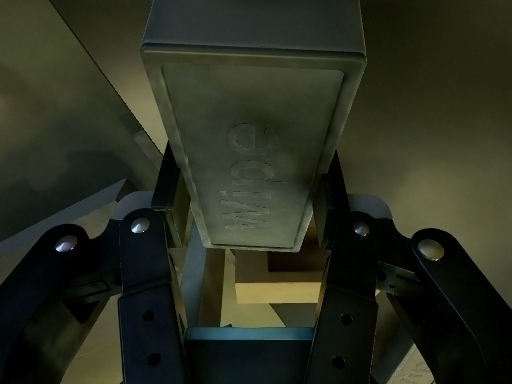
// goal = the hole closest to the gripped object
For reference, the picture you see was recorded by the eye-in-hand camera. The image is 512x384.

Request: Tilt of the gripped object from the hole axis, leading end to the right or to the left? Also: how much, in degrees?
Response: 1° left
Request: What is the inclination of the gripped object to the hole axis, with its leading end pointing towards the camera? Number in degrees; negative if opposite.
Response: -4
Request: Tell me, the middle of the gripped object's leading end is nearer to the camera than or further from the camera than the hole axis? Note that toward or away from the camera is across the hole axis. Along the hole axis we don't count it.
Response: nearer
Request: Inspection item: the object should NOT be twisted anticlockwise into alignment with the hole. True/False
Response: False
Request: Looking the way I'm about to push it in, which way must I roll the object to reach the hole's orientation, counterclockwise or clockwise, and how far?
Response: Counterclockwise, 3°.
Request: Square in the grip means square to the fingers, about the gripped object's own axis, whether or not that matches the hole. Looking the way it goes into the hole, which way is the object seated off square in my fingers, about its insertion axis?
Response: Clockwise
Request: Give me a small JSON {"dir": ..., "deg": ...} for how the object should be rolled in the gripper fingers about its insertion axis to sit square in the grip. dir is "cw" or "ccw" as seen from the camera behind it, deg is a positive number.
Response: {"dir": "ccw", "deg": 3}
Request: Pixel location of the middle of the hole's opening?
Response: (309, 248)
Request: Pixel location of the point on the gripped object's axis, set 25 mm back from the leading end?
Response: (252, 205)
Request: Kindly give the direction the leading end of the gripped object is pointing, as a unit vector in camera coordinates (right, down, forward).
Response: [-0.01, 0.47, 0.88]
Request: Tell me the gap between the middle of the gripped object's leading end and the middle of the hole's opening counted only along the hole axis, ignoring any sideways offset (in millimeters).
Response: 32.6
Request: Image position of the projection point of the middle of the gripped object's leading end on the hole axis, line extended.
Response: (316, 223)
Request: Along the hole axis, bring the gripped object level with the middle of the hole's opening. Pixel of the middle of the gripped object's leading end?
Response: (252, 250)
